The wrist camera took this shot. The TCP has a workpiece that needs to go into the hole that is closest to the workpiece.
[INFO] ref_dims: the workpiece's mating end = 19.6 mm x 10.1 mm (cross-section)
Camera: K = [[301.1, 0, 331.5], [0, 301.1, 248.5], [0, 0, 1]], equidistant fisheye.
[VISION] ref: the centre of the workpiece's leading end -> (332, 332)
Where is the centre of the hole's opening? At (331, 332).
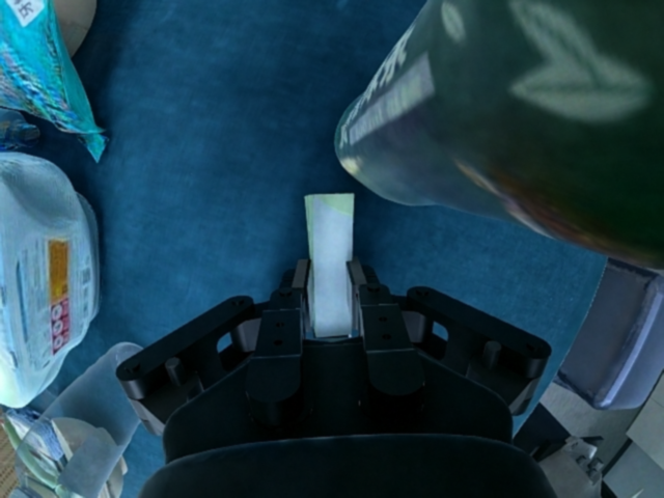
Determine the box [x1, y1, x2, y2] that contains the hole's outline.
[312, 327, 351, 338]
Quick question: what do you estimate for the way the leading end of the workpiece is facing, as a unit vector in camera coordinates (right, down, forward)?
[0.01, 0.98, 0.20]
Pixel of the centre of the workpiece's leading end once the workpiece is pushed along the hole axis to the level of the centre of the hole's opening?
(332, 339)
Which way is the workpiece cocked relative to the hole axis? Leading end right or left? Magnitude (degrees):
right, 1 deg
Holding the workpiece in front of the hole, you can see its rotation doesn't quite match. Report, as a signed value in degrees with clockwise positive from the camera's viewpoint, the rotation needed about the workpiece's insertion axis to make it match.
+5 degrees
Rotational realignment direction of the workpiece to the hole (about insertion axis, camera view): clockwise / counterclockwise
clockwise
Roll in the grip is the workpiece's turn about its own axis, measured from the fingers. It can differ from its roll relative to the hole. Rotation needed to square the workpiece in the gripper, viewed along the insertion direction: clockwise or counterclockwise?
Clockwise
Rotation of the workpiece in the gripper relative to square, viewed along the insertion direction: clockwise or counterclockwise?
Counterclockwise
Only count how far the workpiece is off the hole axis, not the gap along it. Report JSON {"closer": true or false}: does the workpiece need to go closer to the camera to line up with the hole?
{"closer": false}
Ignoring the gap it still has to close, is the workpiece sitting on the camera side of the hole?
Yes
